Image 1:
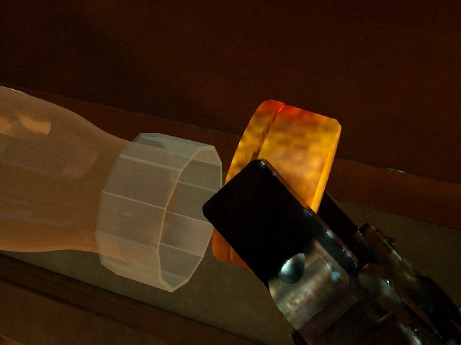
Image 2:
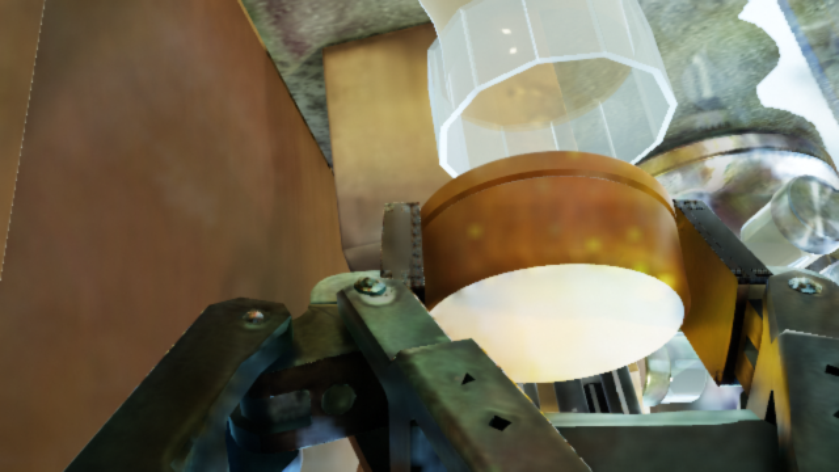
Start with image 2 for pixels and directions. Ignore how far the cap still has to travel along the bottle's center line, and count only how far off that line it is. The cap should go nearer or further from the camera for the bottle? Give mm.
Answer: Nearer, 14.0 mm.

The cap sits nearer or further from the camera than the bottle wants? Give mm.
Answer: Further, 14.0 mm.

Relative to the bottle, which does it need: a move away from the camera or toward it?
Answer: toward

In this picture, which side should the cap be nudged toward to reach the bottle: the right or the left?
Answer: It should be nudged toward the right.

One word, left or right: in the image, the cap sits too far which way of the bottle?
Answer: left

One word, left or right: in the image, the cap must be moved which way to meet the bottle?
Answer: right

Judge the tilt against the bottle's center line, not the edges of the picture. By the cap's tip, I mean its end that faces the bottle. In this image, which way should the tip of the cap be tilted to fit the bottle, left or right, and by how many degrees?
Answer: Left, 5 degrees

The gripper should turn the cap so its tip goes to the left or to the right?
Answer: So the tip goes to the left.

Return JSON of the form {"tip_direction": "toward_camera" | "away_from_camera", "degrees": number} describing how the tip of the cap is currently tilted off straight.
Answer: {"tip_direction": "away_from_camera", "degrees": 6}
